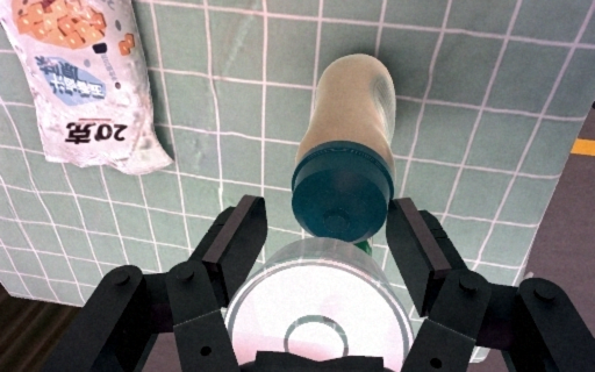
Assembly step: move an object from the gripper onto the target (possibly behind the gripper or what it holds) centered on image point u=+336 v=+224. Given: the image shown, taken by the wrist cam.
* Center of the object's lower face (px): (321,303)
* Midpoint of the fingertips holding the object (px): (326,213)
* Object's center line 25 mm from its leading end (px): (315,346)
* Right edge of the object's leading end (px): (392,317)
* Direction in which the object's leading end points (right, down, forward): [0.13, -0.19, 0.97]
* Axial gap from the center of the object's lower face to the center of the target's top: 43.0 mm
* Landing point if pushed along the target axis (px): (335,221)

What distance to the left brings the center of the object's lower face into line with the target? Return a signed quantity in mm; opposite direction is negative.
-0.4

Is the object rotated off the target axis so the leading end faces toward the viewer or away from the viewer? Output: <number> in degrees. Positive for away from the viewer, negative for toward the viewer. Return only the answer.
25

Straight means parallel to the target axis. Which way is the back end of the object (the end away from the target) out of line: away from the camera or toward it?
Toward it
